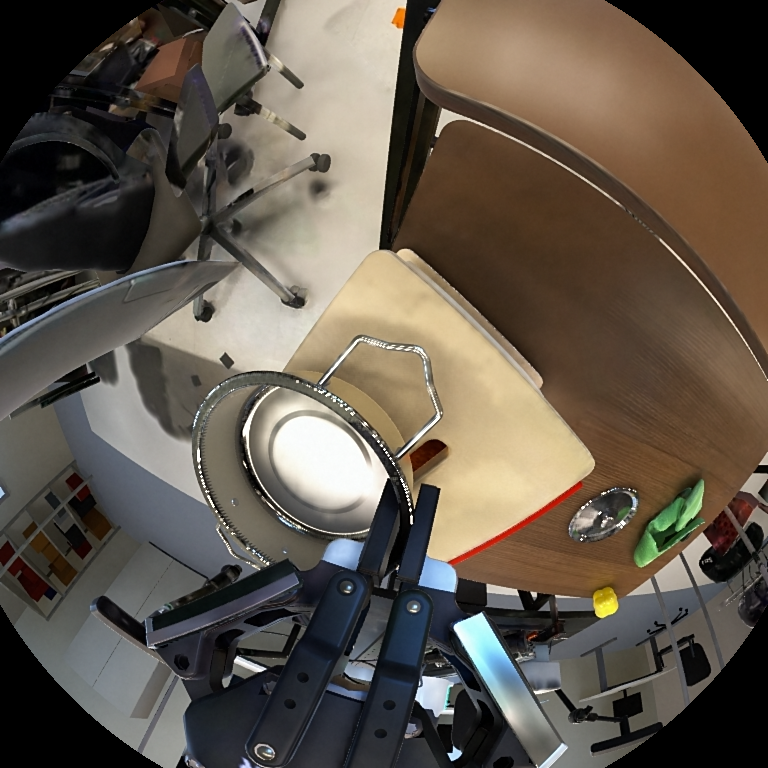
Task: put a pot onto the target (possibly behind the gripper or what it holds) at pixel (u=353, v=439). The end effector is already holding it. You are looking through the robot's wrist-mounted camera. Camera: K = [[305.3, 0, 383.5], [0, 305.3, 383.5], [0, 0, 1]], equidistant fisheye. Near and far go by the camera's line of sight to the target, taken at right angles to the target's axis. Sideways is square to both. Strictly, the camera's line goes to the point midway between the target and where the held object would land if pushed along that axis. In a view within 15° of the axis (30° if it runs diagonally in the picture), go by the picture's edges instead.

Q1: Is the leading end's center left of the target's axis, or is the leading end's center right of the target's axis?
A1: left
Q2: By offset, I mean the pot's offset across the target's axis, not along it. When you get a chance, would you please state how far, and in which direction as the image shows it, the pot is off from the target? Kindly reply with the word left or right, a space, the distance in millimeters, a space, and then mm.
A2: left 9.5 mm
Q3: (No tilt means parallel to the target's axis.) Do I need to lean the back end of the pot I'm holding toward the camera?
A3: No.
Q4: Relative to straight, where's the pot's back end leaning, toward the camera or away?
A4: It's leaning toward the camera.
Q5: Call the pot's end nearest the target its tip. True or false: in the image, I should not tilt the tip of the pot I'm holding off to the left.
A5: False
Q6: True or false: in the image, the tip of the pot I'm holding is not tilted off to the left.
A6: True
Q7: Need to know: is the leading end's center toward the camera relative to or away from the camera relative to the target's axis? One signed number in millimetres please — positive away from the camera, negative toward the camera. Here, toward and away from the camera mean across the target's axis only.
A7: 12.5
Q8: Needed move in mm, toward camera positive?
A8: 12.5 mm
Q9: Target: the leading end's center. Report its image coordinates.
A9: (317, 465)
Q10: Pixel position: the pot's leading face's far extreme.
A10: (290, 519)
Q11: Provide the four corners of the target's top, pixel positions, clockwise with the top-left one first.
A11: (377, 240), (544, 398), (343, 542), (226, 458)
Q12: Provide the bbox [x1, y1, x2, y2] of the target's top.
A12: [226, 240, 544, 542]
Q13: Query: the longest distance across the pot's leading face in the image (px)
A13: 184
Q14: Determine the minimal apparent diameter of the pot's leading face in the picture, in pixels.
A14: 144
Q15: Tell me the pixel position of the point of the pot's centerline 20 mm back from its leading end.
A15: (296, 487)
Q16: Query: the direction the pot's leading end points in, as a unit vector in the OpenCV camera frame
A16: [0.25, -0.22, 0.94]
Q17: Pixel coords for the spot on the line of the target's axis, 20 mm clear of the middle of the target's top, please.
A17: (341, 466)
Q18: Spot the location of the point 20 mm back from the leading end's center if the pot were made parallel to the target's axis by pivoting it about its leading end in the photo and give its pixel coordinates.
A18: (301, 495)
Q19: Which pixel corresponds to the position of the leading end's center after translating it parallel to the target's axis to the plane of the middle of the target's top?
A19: (326, 448)
